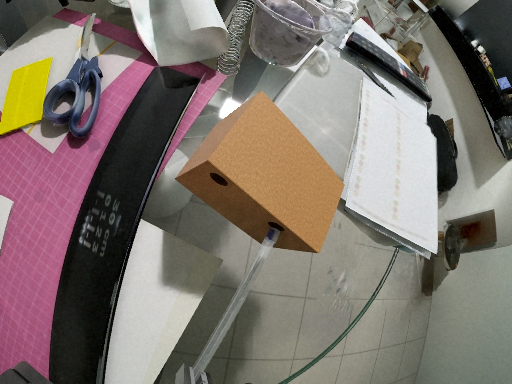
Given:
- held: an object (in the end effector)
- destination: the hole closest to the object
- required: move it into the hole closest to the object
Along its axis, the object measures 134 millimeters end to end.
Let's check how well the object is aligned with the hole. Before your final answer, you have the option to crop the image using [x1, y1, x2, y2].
[230, 190, 330, 290]
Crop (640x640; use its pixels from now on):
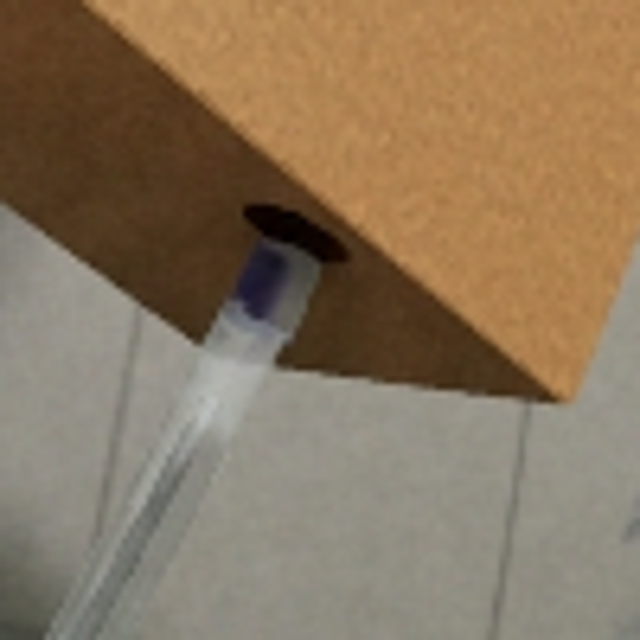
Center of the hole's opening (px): (296, 234)
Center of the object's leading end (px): (289, 253)
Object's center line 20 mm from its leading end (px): (206, 416)
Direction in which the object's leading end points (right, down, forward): [0.45, -0.79, 0.42]
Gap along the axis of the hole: 0.0 mm
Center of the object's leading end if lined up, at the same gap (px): (296, 234)
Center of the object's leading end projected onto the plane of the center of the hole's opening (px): (289, 253)
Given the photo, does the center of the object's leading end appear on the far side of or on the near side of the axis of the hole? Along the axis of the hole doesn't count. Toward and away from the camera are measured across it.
Far side
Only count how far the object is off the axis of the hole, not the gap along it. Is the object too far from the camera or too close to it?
Too far from the camera, by 6.6 mm.
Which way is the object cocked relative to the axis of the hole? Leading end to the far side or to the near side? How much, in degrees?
0.9 degrees to the far side
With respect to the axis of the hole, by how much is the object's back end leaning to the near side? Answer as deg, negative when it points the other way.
0.9
